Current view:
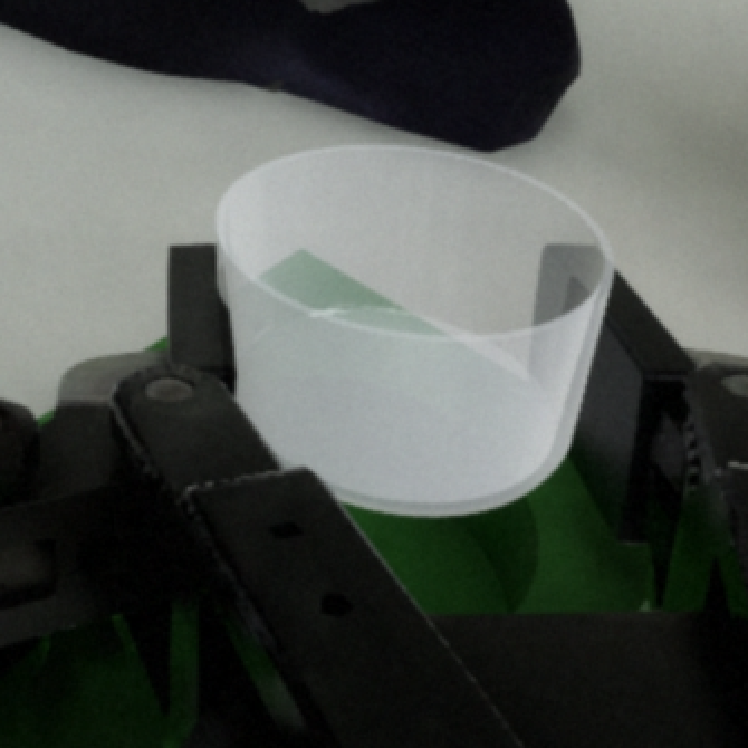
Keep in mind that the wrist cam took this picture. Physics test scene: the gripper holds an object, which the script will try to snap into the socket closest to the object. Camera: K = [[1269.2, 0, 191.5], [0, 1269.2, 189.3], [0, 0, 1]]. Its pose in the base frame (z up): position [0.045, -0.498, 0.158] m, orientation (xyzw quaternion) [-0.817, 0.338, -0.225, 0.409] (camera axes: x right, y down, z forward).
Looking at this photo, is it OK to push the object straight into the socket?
Not yet. Tilt the object's rear end 6 degrees to the right and 4 degrees nearer to the camera, pivoting on its bottom. Shift the object 1 mm to the left and 7 mm nearer to the camera. Then push it straight in.
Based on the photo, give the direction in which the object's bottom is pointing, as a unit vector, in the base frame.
[-0.01, -0.12, -0.99]
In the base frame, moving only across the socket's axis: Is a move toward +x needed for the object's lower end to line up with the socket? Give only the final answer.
no
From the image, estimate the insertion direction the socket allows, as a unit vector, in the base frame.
[0.00, 0.00, -1.00]
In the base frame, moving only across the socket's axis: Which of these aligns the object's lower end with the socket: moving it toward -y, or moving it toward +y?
-y
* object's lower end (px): (390, 407)
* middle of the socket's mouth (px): (356, 499)
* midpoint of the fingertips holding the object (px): (373, 306)
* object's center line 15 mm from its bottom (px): (401, 311)
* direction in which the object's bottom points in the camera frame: [-0.01, 0.87, 0.49]
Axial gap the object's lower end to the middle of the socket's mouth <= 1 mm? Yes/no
no
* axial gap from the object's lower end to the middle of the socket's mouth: 11 mm
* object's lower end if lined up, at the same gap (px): (370, 441)
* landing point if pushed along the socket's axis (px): (376, 465)
